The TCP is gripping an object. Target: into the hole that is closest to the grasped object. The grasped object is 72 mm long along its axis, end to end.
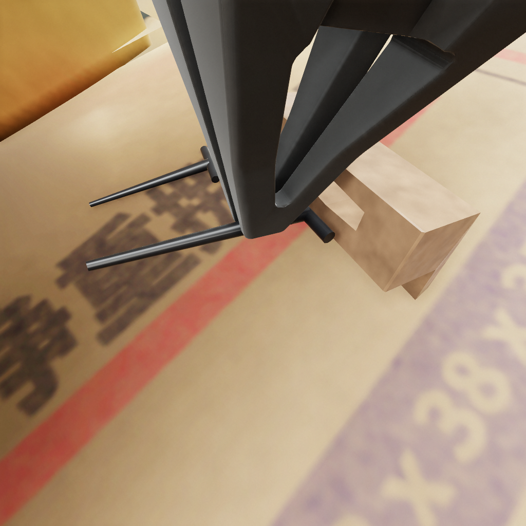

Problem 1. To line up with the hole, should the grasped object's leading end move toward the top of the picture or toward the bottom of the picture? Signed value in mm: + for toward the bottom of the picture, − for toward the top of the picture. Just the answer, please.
-4.3
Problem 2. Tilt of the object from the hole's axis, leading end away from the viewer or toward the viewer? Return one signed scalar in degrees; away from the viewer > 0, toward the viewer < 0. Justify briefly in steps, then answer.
If it were straight, the object would be seen about 54° from end-on
It's seen about 53° from end-on
Its rear end leans 54 - 53 = 1° toward the viewer, so its leading end points away from the viewer
Answer: 1
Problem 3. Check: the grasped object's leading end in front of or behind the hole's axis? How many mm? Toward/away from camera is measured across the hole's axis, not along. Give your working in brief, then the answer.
Leading end at [310, 211], hole at [329, 193]
Gap along the axis ≈ 3.7 mm
Pushed straight in, it lands at [318, 208]
Its miss has a component of 13.8 px away from the viewer
Scale that way ≈ 1.83 px/mm
Offset = 13.8 / 1.83 = 7.5 mm
Answer: behind, 7.5 mm
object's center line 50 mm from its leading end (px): [172, 245]
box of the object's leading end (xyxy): [288, 184, 336, 240]
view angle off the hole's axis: 50 degrees
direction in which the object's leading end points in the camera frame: [0.85, -0.27, 0.44]
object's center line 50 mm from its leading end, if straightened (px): [172, 246]
